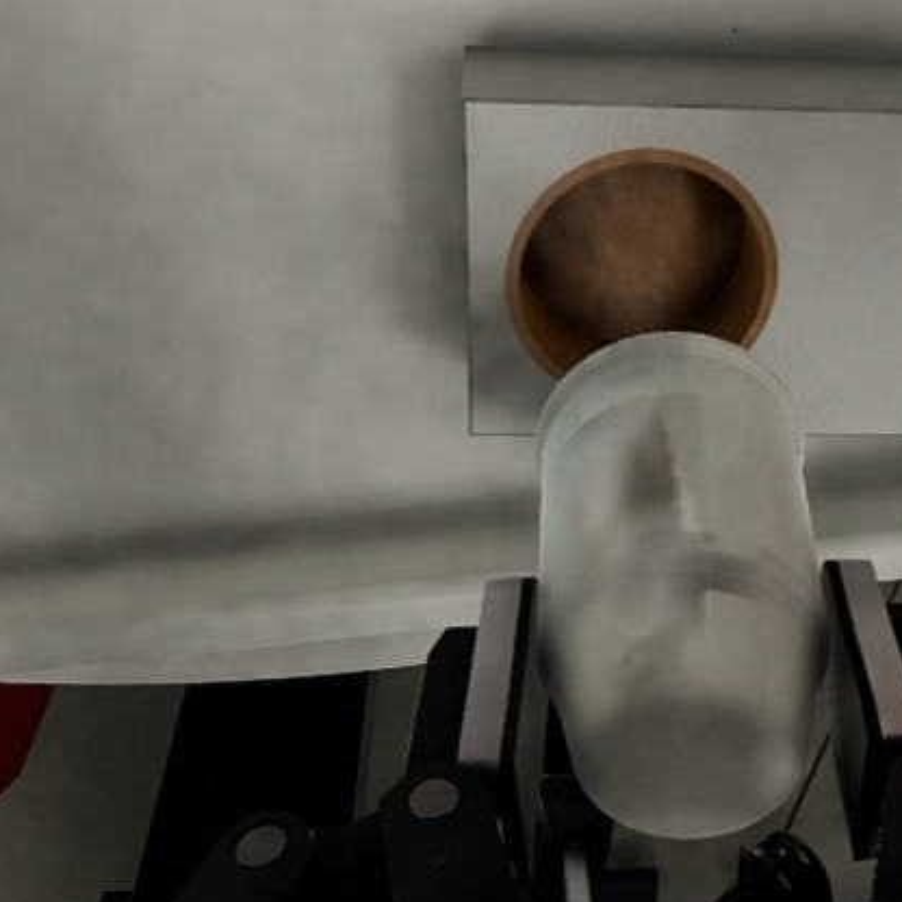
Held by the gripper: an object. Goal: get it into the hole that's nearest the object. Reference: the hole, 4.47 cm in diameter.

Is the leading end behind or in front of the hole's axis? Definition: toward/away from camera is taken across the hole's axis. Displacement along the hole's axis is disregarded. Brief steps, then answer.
Leading end at (668,447), hole at (642,284)
Gap along the axis ≈ 33.9 mm
Pushed straight in, it lands at (647,351)
Its miss has a component of 65.6 px away from the viewer
Scale that way ≈ 4.93 px/mm
Offset = 65.6 / 4.93 = 13.3 mm
So: behind
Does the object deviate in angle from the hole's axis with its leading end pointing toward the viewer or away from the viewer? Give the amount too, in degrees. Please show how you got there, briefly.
If it were straight, the object would be seen about 33° from end-on
It's seen about 34° from end-on
Its rear end leans 34 - 33 = 1° away from the viewer, so its leading end points toward the viewer
So: 1° toward
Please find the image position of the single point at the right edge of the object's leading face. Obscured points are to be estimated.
(801,422)
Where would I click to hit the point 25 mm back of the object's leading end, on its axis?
(675,541)
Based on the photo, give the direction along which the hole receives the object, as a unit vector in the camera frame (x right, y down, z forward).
[-0.09, -0.60, 0.80]
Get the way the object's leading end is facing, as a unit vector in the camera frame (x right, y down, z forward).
[-0.01, -0.62, 0.78]
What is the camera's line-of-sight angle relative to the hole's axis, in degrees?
25
